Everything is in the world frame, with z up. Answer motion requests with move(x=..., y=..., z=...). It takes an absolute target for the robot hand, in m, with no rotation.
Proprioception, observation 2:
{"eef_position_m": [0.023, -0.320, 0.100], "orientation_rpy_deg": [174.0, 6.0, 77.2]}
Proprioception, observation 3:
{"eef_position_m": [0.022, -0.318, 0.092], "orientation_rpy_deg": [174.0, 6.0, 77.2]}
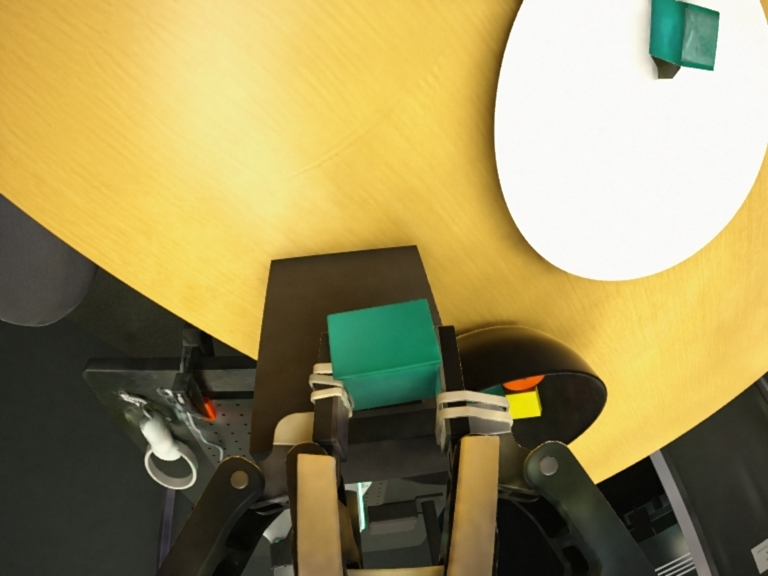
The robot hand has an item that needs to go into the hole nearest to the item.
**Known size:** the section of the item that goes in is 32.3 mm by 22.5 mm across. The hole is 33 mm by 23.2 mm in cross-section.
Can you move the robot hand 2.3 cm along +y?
move(x=0.022, y=-0.295, z=0.092)

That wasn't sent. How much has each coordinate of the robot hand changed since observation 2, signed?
[-0.001, 0.002, -0.008]
